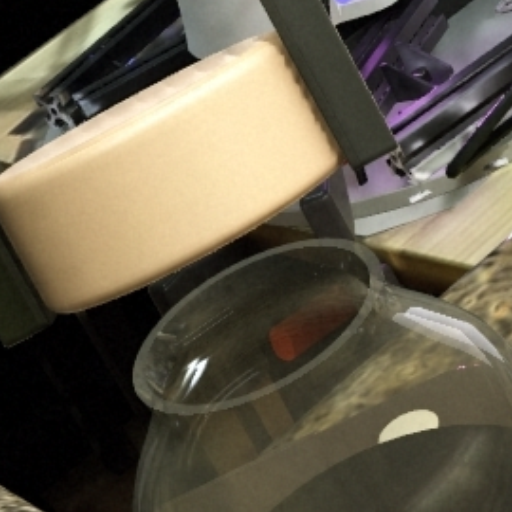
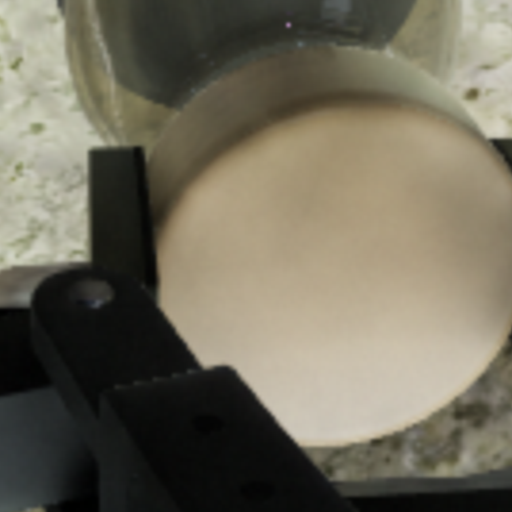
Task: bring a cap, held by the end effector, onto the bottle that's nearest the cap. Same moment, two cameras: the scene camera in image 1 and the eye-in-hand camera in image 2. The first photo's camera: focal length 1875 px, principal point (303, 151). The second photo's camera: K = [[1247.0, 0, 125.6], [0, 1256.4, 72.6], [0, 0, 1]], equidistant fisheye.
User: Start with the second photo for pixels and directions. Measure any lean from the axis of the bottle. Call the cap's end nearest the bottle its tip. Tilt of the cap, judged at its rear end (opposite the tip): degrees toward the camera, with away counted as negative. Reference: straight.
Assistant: 17°

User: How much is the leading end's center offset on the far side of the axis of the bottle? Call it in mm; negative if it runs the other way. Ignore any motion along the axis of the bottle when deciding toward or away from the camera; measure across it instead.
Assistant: -2.6

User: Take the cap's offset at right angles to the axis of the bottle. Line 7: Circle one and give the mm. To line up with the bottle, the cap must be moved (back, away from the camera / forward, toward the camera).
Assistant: Back, away from the camera, 2.6 mm
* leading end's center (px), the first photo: (202, 231)
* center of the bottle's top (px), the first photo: (255, 321)
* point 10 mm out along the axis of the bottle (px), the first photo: (226, 268)
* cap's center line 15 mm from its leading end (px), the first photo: (153, 142)
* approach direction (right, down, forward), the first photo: [0.42, 0.81, 0.41]
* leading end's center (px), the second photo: (314, 213)
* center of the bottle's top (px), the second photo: (297, 152)
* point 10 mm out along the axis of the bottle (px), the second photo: (310, 197)
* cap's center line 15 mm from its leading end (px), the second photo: (334, 266)
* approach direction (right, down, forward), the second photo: [-0.07, -0.60, 0.80]
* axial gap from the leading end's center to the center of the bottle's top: 15.9 mm
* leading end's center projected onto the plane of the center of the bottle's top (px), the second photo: (294, 139)
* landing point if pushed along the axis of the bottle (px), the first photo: (249, 315)
